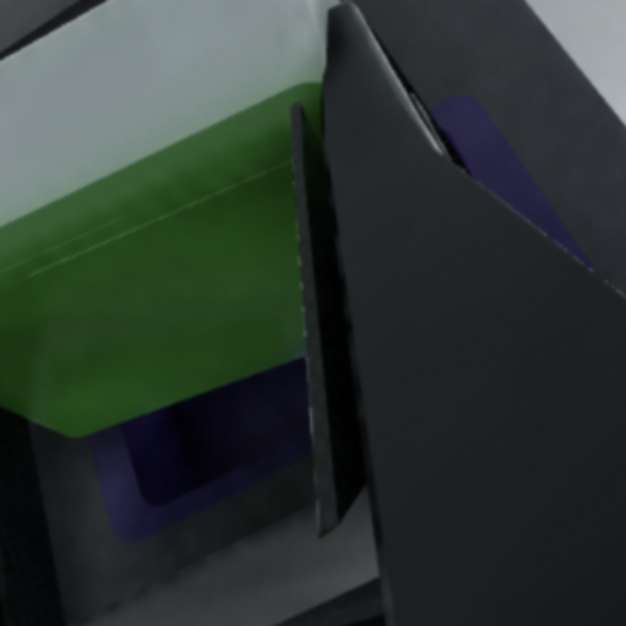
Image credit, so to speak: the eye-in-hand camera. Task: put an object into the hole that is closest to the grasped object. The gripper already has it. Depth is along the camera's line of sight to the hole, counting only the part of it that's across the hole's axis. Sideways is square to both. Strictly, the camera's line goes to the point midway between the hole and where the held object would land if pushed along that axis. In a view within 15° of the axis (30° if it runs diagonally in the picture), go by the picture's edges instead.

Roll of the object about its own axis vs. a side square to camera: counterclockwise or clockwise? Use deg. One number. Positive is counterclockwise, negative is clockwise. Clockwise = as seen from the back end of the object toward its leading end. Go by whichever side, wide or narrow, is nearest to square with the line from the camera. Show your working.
Across its leading end, its midline runs from [67, 348] to [448, 193]
Square to the camera, that would run from [108, 450] to [374, 105]
So it's rolled about 36° clockwise
So: -36

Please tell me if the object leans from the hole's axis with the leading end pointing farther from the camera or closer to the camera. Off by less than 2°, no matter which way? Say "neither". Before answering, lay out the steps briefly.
If it were straight, the object would be seen about 33° from end-on
It's seen about 37° from end-on
Its back end leans 37 - 33 = 4° farther from the camera, so its leading end points closer to the camera
So: Closer

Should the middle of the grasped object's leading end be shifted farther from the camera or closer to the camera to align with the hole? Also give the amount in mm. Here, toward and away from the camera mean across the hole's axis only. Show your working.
Leading end at [241, 277], hole at [297, 313]
Gap along the axis ≈ 8.1 mm
Pushed straight in, it lands at [268, 301]
Its miss has a component of 29.7 px farther from the camera
Scale that way ≈ 7.15 px/mm
Offset = 29.7 / 7.15 = 4.2 mm
So: 4.2 mm closer

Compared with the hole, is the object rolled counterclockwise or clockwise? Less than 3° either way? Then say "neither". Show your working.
Across its leading end, its midline runs from [67, 348] to [448, 193]
Matched to the hole, that would run from [72, 380] to [432, 160]
So it's rolled about 10° clockwise
So: Clockwise
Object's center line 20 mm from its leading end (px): [151, 206]
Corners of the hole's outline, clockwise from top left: [90, 322], [441, 120], [559, 302], [146, 514]
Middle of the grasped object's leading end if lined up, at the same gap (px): [271, 289]
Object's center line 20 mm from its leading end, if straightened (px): [163, 206]
